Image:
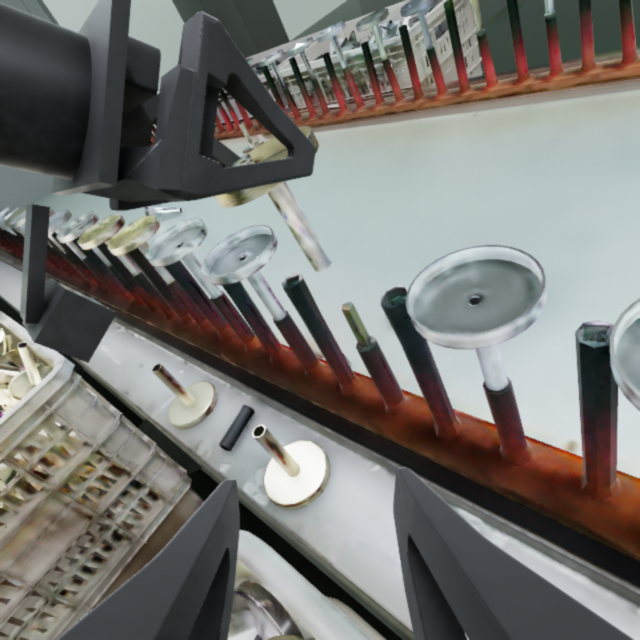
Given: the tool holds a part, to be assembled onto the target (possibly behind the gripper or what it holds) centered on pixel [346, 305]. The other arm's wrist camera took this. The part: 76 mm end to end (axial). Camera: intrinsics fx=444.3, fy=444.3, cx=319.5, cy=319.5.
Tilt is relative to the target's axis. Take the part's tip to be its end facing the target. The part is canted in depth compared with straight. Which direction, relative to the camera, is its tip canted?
Toward the camera
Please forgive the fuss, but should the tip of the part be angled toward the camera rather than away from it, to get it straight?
No
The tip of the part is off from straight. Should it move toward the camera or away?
away
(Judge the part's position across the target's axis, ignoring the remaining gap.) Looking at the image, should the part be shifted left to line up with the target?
No
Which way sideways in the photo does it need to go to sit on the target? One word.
right
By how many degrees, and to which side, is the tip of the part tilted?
3° to the right
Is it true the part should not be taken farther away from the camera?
Yes
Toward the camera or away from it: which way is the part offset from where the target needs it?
Away
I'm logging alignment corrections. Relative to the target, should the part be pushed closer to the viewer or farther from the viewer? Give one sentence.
It should be pushed closer to the viewer.
